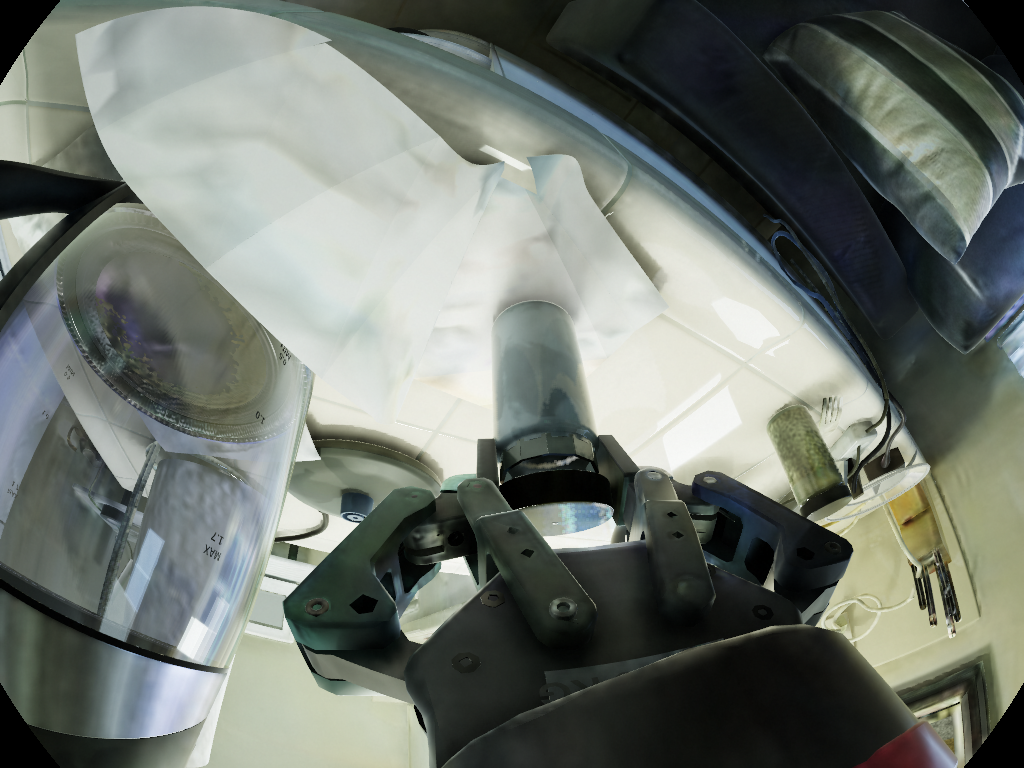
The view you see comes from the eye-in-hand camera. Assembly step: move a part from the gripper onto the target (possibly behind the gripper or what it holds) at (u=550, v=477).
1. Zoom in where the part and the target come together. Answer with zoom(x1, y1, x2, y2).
zoom(450, 390, 640, 580)
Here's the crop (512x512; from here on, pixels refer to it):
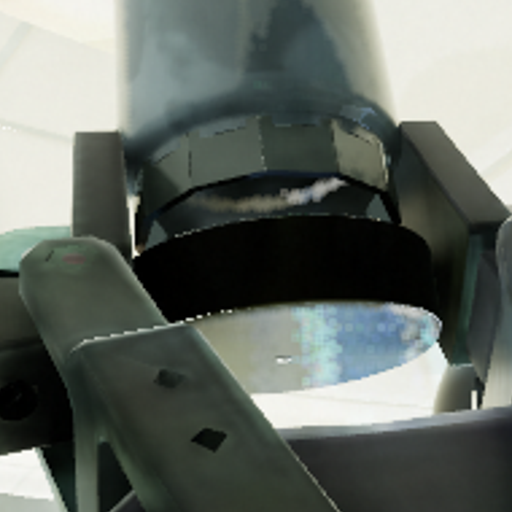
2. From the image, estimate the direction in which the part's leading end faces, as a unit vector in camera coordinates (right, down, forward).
[-0.05, -0.82, 0.57]
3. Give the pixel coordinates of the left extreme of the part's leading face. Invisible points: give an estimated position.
(118, 289)
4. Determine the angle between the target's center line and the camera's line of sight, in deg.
63.3°
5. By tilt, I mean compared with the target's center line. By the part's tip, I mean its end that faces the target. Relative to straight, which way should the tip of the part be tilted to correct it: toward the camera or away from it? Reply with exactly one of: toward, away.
away
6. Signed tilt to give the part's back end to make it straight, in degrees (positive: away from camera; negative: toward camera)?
-5.3°
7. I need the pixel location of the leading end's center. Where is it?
(274, 274)
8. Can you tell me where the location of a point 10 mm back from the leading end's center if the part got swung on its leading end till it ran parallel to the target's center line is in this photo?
(281, 340)
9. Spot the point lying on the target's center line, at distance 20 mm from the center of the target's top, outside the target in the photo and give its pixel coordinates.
(283, 367)
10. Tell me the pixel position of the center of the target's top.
(269, 237)
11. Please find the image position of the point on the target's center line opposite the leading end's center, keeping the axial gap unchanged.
(273, 274)
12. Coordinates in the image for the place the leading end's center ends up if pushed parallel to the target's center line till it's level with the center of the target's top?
(270, 236)
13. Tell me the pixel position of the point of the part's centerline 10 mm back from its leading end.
(281, 342)
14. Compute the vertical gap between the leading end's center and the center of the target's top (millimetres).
6.0 mm
